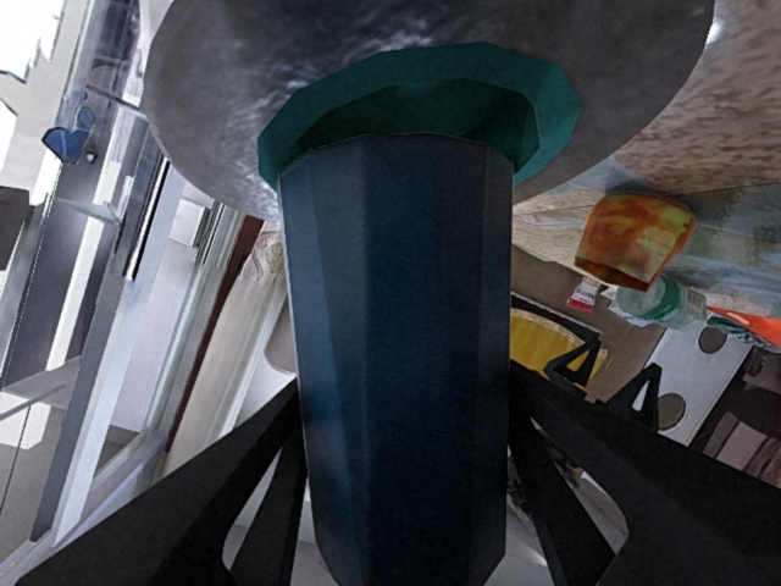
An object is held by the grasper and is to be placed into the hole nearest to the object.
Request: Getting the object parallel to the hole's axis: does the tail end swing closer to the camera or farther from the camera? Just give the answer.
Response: closer
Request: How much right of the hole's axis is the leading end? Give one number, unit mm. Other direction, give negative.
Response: -7
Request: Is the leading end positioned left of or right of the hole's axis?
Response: left
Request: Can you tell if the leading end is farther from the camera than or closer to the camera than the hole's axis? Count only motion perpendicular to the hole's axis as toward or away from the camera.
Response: farther
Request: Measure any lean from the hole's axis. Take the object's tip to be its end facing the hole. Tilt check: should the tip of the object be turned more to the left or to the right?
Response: left
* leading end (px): (394, 191)
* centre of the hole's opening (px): (412, 172)
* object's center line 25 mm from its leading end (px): (397, 262)
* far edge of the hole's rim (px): (414, 212)
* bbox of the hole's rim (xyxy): [287, 78, 544, 214]
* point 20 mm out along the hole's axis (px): (419, 230)
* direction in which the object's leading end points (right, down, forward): [-0.04, -1.00, 0.03]
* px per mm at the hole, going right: 3.0
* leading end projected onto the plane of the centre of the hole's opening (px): (393, 181)
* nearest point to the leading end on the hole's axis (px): (413, 183)
